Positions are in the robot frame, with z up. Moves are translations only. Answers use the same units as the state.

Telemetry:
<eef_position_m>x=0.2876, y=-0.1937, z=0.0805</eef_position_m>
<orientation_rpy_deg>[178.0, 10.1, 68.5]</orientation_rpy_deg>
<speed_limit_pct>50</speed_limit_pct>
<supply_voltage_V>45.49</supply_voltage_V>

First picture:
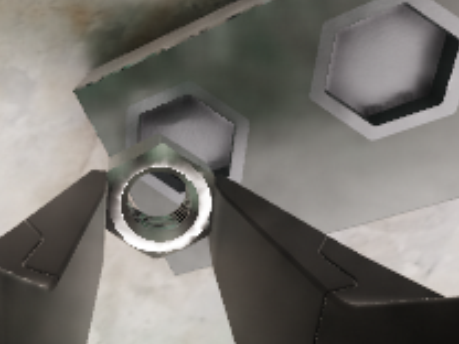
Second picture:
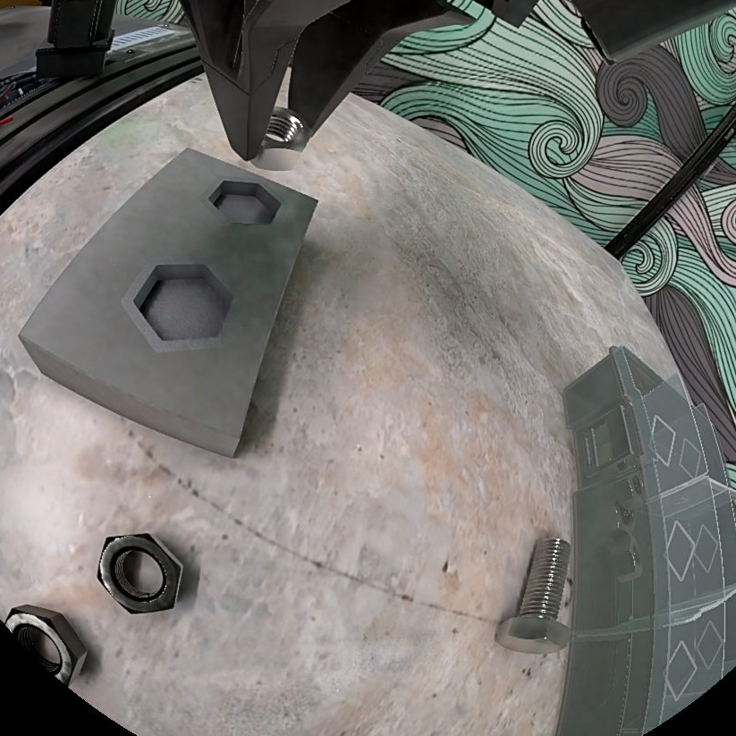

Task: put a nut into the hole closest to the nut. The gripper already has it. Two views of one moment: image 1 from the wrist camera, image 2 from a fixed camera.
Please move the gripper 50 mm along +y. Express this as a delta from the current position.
x=0.0000, y=0.0500, z=0.0000
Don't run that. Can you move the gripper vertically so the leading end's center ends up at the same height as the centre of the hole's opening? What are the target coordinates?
x=0.2876, y=-0.1937, z=0.0570
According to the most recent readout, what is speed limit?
50%
